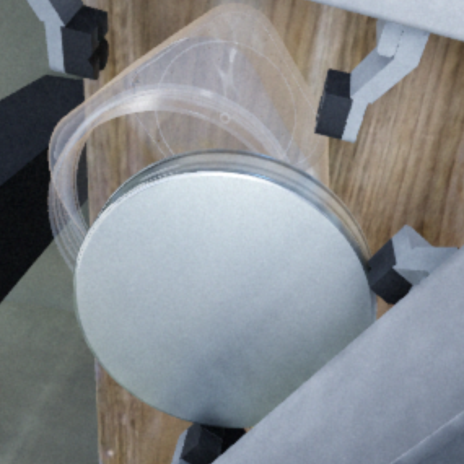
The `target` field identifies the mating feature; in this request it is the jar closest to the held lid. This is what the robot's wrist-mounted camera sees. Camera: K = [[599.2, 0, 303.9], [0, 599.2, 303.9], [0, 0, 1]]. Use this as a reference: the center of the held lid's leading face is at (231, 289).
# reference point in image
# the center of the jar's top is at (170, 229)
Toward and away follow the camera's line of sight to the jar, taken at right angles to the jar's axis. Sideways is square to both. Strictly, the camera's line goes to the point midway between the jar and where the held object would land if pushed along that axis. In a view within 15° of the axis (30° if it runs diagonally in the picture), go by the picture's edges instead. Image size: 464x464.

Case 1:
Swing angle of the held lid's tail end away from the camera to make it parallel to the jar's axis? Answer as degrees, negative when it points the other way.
1

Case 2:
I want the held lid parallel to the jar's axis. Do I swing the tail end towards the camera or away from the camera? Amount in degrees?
1 deg away

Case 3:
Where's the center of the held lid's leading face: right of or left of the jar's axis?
Right

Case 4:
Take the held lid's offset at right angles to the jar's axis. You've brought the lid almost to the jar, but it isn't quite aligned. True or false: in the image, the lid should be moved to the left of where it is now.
True

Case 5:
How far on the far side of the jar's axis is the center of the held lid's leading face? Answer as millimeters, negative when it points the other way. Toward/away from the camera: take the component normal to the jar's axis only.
1
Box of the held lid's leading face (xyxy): [87, 147, 375, 399]
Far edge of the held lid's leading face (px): (190, 391)
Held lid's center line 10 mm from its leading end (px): (227, 307)
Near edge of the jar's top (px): (207, 115)
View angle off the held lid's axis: 31 deg
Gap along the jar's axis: 20 mm
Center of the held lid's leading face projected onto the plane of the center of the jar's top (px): (239, 256)
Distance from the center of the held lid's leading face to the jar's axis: 23 mm
